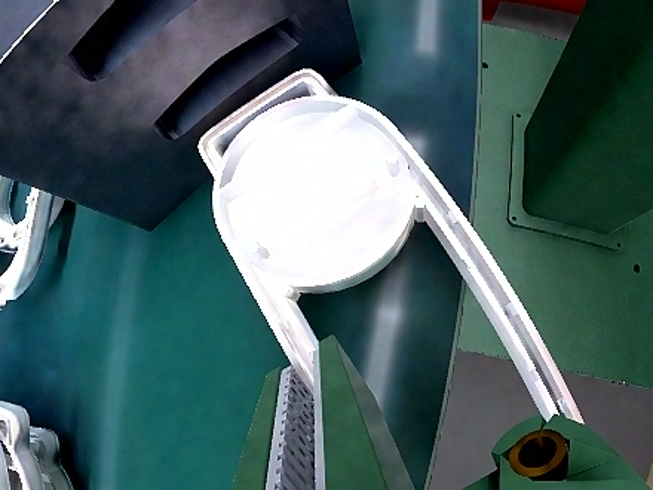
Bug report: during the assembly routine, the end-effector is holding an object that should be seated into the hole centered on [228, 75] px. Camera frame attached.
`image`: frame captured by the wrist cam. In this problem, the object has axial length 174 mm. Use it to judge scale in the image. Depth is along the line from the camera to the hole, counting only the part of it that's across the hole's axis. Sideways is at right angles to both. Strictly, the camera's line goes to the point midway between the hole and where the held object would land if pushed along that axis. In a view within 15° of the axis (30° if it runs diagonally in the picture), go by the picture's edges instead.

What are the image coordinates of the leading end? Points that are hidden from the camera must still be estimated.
(255, 108)
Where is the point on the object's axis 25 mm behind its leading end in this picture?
(289, 155)
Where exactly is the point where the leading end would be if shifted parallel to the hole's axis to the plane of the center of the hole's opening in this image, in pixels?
(244, 97)
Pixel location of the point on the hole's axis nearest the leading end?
(239, 86)
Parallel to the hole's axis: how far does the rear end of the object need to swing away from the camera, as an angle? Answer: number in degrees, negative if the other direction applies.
4.1
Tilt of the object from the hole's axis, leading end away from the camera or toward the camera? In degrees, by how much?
4.1° away
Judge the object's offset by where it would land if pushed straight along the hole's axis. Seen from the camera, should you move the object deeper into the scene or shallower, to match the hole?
Shallower
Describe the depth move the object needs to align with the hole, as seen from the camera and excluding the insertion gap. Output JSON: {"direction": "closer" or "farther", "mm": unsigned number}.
{"direction": "closer", "mm": 15.5}
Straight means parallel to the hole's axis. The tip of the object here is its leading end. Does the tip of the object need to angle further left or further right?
Further left
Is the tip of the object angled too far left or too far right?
Too far right
